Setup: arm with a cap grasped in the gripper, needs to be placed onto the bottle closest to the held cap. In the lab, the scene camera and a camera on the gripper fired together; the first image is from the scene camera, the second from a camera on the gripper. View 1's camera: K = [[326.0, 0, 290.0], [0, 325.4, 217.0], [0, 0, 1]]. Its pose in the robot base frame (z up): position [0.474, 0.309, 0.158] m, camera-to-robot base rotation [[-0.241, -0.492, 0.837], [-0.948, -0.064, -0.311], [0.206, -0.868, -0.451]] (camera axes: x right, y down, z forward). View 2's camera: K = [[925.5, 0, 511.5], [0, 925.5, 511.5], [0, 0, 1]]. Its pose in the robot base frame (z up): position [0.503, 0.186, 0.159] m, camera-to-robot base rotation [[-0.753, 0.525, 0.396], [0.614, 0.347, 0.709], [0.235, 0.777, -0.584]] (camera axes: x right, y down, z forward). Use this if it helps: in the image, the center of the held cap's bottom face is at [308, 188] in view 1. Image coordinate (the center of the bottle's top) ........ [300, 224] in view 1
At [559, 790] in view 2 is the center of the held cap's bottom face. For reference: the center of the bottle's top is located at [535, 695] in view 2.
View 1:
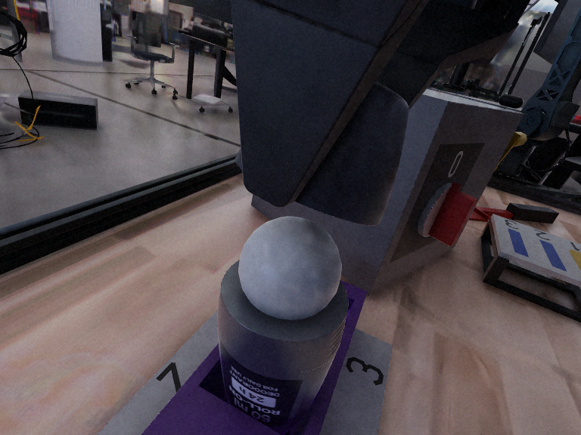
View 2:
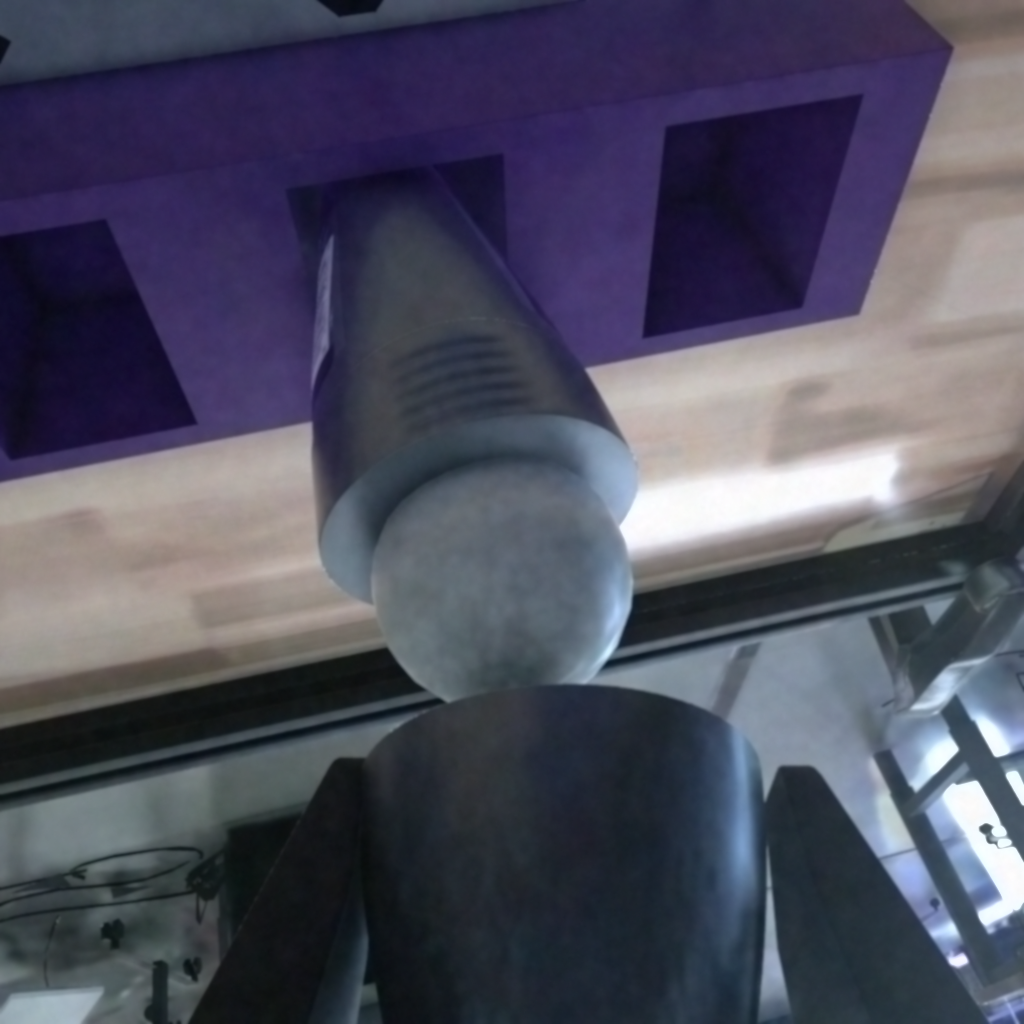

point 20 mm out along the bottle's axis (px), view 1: [316, 162]
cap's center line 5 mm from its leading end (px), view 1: [315, 173]
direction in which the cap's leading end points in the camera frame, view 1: [-0.39, 0.88, 0.27]
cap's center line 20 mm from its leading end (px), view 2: [566, 980]
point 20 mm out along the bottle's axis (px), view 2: [581, 861]
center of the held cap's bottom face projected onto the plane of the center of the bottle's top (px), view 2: [533, 698]
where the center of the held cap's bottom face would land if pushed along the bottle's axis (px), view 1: [299, 223]
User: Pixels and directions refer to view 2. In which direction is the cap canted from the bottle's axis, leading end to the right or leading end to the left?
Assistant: right
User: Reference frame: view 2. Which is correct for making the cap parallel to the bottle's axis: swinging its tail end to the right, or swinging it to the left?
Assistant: right
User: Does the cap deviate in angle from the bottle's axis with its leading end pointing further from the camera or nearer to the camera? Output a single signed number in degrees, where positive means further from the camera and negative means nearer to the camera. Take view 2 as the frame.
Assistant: 8
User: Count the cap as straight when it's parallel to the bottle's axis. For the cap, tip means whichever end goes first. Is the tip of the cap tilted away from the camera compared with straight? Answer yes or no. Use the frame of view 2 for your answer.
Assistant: yes
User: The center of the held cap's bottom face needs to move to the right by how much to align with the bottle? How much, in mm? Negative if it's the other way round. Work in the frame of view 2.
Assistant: 0.3
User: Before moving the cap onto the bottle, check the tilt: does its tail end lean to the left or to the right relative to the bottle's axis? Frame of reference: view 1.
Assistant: right
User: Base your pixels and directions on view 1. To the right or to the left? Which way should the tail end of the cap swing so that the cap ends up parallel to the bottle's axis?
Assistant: left
